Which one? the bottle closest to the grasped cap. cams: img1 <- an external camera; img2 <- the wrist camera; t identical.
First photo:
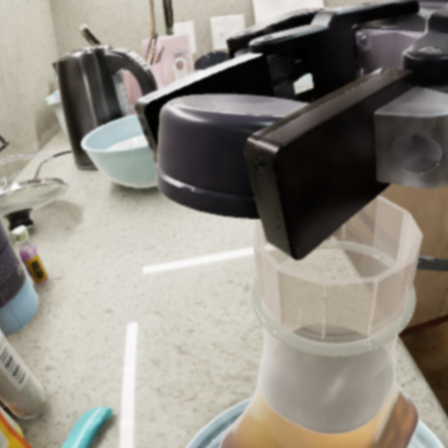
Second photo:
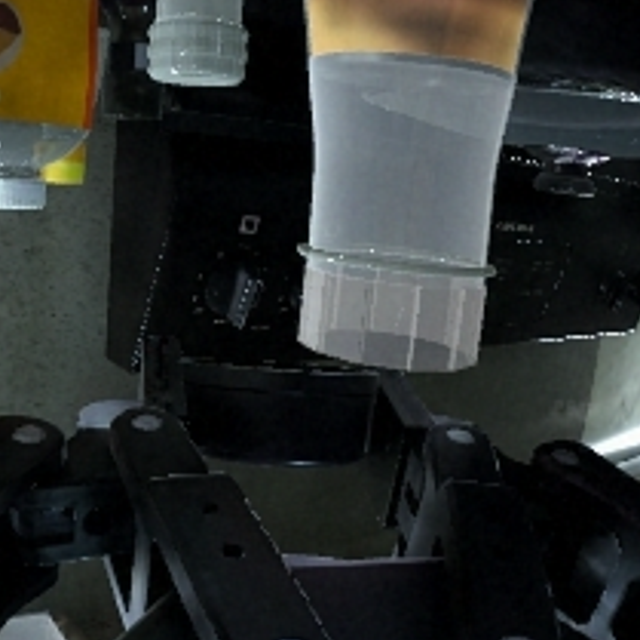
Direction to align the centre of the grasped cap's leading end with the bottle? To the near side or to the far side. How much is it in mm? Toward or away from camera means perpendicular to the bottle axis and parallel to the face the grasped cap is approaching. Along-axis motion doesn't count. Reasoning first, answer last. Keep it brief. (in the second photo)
The second photo: leading end at (276, 364), bottle at (387, 347)
The first photo: leading end at (248, 181), bottle at (337, 228)
Let g be the gap along the axis, d the offset away from the second photo's camera, and s the offset to the right in the second photo
s ≈ -21.6 mm
In the second photo it looks 6.3 mm out along the axis: 0.98 g - 0.2 d - 0.01 s = 6.3
In the first photo it looks -20.1 mm across the axis (right is positive): -0.42 d + 0.91 s = -20.1
Solving: g = 6.4 mm, d = 1.1 mm
Answer: 1.1 mm to the near side

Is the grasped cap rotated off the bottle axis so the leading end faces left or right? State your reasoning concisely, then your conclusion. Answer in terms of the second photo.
Leading end at (276, 364)
10 mm back along its center line: (273, 414)
If it were straight, that would be at (271, 412)
The difference has a component of 2.9 px right
At about 4.91 px/mm, that's 2.9 / 4.91 = 0.6 mm
Its tail end leans asin(0.6 / 10) = 3° that way, so its leading end points left
Answer: Left

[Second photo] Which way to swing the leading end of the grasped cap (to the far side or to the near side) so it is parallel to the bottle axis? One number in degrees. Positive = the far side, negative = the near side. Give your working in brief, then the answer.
Leading end at (276, 364)
10 mm back along its center line: (273, 414)
If it were straight, that would be at (271, 412)
The difference has a component of 2.8 px to the near side
At about 1.49 px/mm, that's 2.8 / 1.49 = 1.9 mm
Its tail end leans asin(1.9 / 10) = 11° that way, so its leading end points to the far side
Answer: -11
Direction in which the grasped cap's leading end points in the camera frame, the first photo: [-0.09, 0.91, 0.40]
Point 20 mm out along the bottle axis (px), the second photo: (373, 445)
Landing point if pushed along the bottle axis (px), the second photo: (279, 333)
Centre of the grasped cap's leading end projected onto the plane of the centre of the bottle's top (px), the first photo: (251, 206)

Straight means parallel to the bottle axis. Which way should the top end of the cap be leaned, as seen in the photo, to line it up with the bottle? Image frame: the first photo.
Left

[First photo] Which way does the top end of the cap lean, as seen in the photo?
Right
